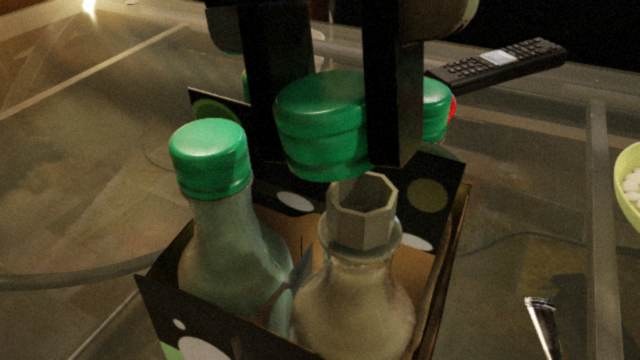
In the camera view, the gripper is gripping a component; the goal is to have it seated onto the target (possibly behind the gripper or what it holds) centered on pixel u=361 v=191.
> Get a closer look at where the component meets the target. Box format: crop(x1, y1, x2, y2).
crop(220, 60, 440, 280)
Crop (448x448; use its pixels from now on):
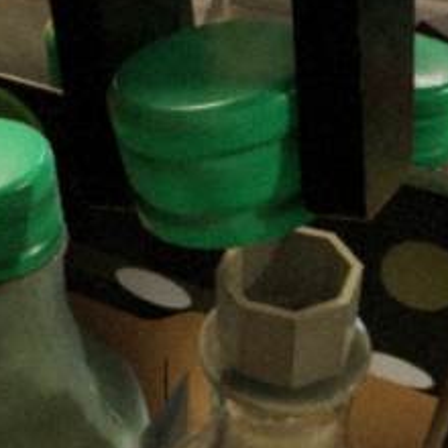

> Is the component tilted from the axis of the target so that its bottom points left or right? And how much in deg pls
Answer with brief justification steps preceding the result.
Bottom at (239, 189)
10 mm back along its center line: (223, 117)
If it were straight, that would be at (240, 118)
The difference has a component of 17.6 px left
At about 8.69 px/mm, that's 17.6 / 8.69 = 2.0 mm
Its back end leans asin(2.0 / 10) = 12° that way, so its bottom points right
=> Right, 12°

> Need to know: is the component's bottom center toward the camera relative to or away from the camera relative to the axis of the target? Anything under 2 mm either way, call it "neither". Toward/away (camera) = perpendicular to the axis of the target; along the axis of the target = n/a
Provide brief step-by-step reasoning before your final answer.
Bottom at (239, 189), target at (288, 267)
Gap along the axis ≈ 17.2 mm
Pushed straight on, it lands at (237, 292)
Its miss has a component of 27.4 px toward the camera
Scale that way ≈ 4.9 px/mm
Offset = 27.4 / 4.9 = 5.6 mm
=> Toward

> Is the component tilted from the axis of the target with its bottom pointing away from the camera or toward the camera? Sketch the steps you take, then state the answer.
Bottom at (239, 189)
10 mm back along its center line: (223, 117)
If it were straight, that would be at (240, 118)
The difference has a component of 2.9 px away from the camera
At about 4.61 px/mm, that's 2.9 / 4.61 = 0.6 mm
Its back end leans asin(0.6 / 10) = 3° that way, so its bottom points toward the camera
=> Toward

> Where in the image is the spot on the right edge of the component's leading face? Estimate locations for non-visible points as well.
(344, 175)

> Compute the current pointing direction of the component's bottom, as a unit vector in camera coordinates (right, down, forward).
[0.21, 0.80, 0.56]
